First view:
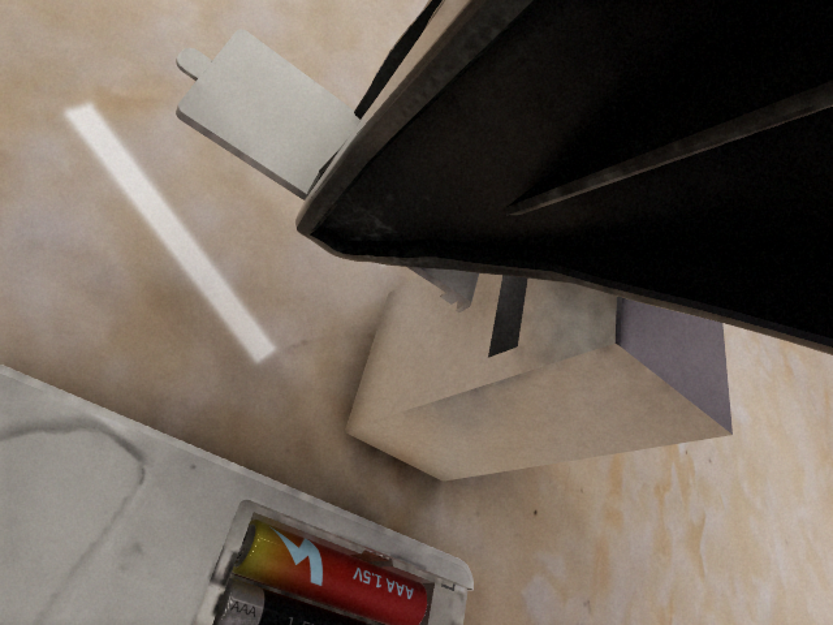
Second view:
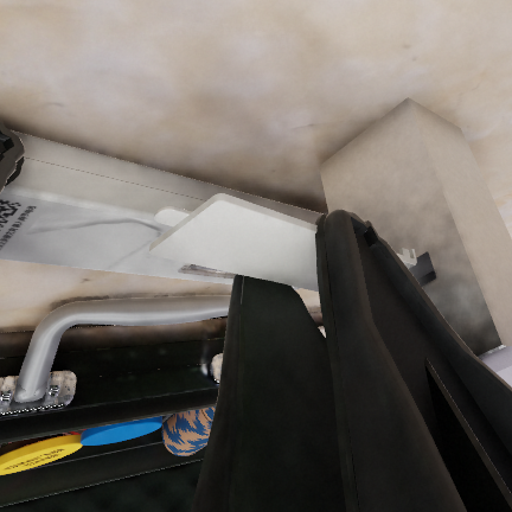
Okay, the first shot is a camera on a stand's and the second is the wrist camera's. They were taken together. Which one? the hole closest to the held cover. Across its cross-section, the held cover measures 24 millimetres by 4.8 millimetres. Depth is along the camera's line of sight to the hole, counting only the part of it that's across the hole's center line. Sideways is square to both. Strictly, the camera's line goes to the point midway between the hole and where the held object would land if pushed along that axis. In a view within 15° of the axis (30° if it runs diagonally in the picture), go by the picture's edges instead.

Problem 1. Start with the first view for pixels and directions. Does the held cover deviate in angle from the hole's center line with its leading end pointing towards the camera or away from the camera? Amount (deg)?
5° towards
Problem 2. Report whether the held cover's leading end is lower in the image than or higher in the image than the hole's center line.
Higher
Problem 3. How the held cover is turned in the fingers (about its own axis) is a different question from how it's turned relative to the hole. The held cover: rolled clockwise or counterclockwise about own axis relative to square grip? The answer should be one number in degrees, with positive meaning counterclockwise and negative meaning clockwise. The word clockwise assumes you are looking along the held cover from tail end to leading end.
-1
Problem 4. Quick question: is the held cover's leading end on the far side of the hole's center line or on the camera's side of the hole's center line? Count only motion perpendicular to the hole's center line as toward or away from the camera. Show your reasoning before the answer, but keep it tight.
The first view: leading end at [479, 262], hole at [511, 297]
The second view: leading end at [383, 275], hole at [397, 284]
Let g be the gap along the axis, d the offset away from the first view's camera, and s the offset downward in the first view
s ≈ -1.8 mm
In the first view it looks 9.5 mm out along the axis: 0.85 g + 0.53 d = 9.5
In the second view it looks -2.0 mm across the axis (down is positive): -0.96 d - 0.29 s = -2.0
Solving: g = 9.5 mm, d = 2.6 mm
Final answer: Far side
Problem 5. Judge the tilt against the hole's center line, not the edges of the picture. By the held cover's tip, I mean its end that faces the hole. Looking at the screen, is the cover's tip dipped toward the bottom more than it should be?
No
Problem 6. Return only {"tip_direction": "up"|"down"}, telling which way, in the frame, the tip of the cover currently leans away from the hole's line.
{"tip_direction": "up"}
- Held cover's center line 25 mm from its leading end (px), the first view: [380, 194]
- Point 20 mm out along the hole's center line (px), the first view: [441, 245]
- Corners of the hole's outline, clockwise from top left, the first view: [506, 256], [533, 241], [517, 346], [487, 357]
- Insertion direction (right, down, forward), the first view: [0.75, 0.50, 0.43]
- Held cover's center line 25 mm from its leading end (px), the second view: [317, 256]
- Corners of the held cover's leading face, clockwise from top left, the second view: [351, 283], [414, 249], [418, 266], [353, 299]
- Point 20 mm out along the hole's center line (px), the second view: [350, 278]
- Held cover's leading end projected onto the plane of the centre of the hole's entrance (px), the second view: [404, 278]
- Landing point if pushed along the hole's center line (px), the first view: [511, 286]
